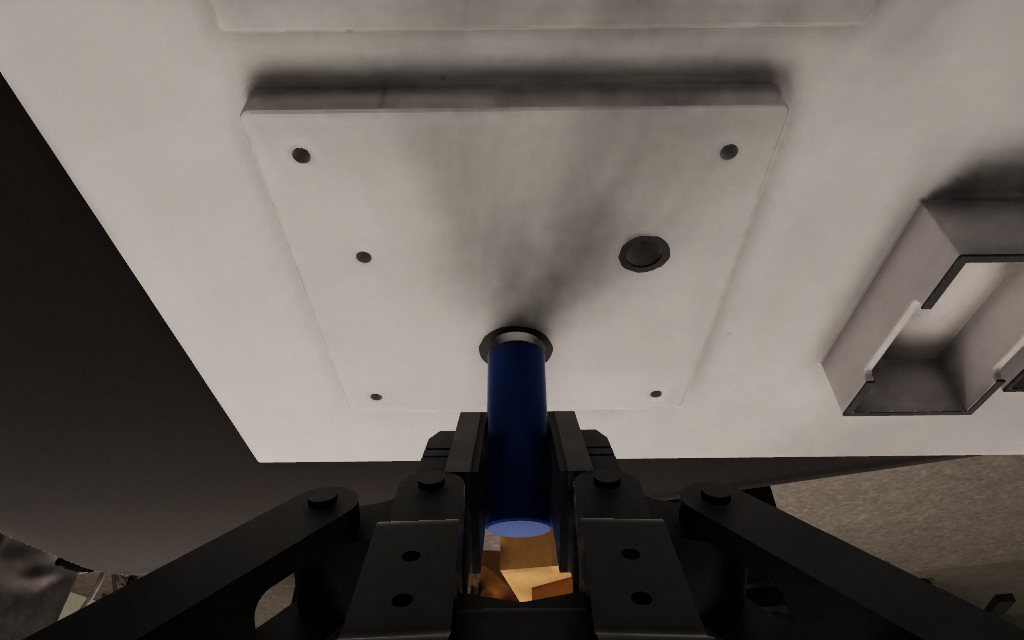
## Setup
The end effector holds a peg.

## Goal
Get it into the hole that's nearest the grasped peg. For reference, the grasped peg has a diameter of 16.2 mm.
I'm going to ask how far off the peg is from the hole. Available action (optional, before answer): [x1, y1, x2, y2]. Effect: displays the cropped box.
[400, 240, 730, 570]
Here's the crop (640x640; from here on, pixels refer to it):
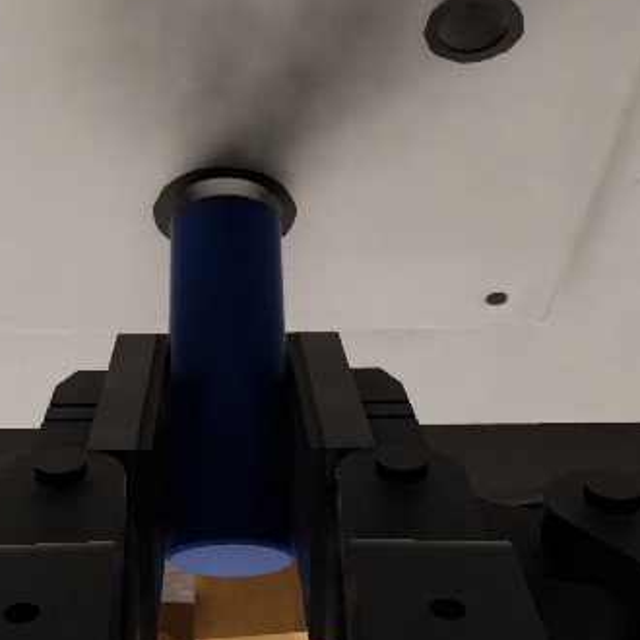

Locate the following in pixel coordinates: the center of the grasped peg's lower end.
(225, 221)

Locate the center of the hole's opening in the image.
(225, 214)

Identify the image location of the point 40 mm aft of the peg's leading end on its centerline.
(229, 490)

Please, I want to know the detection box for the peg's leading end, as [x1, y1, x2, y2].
[170, 192, 280, 247]

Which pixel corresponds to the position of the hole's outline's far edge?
(225, 248)

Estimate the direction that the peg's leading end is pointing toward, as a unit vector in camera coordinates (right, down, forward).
[-0.01, -0.83, 0.55]

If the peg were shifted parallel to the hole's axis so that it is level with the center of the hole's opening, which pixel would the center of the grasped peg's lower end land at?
(225, 201)

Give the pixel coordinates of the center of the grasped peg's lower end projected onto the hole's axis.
(225, 233)

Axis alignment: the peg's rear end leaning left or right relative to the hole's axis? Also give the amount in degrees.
0.0 degrees

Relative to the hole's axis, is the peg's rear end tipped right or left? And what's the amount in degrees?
0.0 degrees

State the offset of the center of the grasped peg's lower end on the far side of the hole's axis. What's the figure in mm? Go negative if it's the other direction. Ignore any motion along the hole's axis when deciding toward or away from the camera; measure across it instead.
-3.1

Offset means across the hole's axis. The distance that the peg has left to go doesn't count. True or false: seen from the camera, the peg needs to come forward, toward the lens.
False

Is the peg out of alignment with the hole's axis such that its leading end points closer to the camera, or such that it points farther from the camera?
Closer
